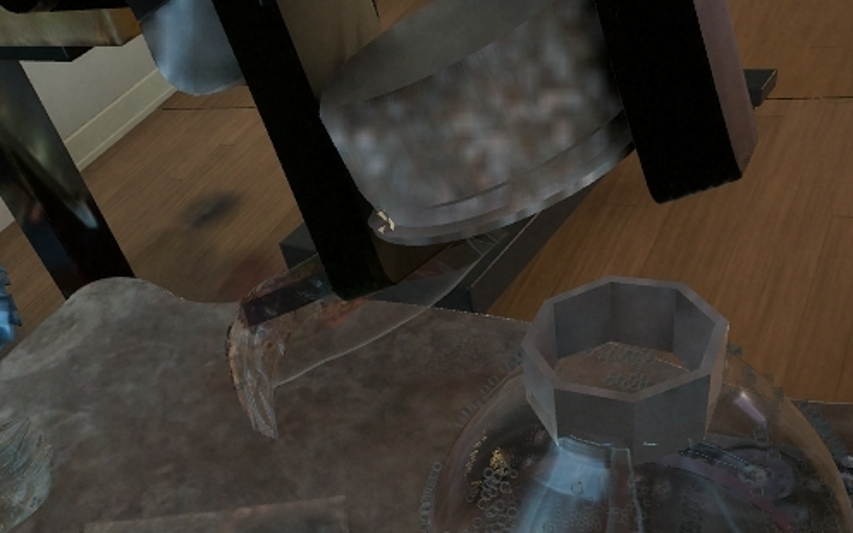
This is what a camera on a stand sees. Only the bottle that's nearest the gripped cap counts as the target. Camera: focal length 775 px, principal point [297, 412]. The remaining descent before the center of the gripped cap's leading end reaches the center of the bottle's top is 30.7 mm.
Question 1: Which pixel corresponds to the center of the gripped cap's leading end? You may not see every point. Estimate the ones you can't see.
[505, 158]
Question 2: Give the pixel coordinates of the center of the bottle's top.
[620, 333]
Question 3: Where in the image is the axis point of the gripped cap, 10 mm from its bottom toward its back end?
[469, 65]
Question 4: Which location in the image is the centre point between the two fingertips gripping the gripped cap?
[536, 226]
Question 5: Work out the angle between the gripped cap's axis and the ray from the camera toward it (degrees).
68°
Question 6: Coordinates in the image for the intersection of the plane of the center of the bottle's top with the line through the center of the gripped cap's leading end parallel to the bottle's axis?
[529, 375]
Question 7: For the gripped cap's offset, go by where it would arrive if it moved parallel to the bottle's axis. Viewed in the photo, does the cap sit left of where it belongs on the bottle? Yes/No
Yes
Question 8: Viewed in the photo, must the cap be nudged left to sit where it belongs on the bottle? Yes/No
No
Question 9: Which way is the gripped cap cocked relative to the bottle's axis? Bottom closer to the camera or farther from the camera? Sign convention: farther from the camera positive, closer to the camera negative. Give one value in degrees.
-5
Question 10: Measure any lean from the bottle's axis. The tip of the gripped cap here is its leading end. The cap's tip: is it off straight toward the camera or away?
Toward, by 5°.
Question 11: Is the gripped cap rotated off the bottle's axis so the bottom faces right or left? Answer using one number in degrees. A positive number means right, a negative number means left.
14
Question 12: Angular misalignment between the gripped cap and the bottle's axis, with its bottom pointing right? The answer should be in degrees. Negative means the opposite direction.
14
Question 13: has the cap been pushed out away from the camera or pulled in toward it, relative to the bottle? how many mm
pulled in toward the camera, 7 mm
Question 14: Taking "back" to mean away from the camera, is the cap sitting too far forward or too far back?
too far forward
